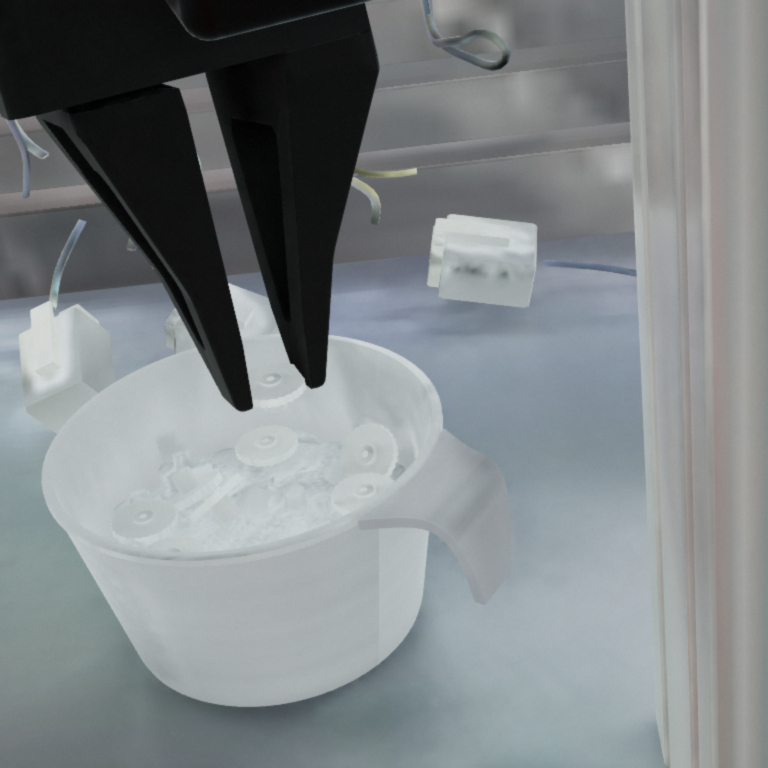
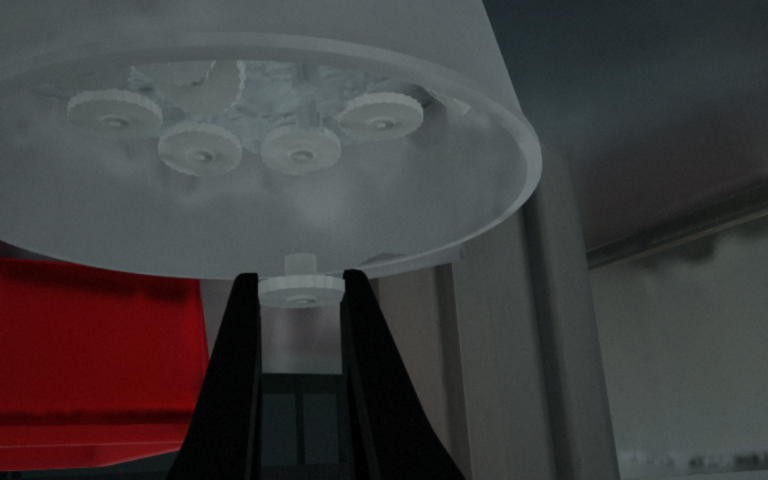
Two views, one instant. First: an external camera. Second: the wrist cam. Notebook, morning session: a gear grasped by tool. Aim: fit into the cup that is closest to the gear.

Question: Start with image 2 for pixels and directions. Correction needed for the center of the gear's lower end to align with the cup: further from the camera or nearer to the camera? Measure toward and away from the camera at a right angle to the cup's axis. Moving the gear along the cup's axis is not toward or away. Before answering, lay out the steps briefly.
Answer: Image 2: leading end at x=300, y=257, cup at x=251, y=205
Image 1: leading end at x=275, y=406, cup at x=241, y=432
Let g be the gap along the axis, d the offset away from image 2's camera, and s the offset to the right in image 2
s ≈ 7.8 mm
In image 2 it looks 8.8 mm out along the axis: 0.94 g + 0.35 d - 0.01 s = 8.8
In image 1 it looks 4.1 mm out along the axis: 0.85 g - 0.51 d + 0.1 s = 4.1
Solving: g = 7.3 mm, d = 5.7 mm
Final answer: Nearer
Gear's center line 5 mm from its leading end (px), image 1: x=272, y=388
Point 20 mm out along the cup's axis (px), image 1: x=225, y=358
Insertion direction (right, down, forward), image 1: [0.13, 0.85, 0.51]
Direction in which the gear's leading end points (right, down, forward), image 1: [0.12, 0.84, 0.53]
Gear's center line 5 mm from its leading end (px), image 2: x=301, y=286
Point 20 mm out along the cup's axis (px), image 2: x=253, y=326
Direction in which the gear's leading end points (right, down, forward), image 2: [-0.06, -0.96, 0.28]
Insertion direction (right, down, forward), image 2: [-0.06, -0.95, 0.30]
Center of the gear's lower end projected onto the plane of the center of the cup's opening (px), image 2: x=299, y=216
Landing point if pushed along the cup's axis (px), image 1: x=281, y=433

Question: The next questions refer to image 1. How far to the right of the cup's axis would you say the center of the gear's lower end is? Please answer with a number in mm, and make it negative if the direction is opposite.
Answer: 8.8

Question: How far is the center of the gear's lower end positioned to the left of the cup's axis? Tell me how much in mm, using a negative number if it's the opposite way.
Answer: -8.8
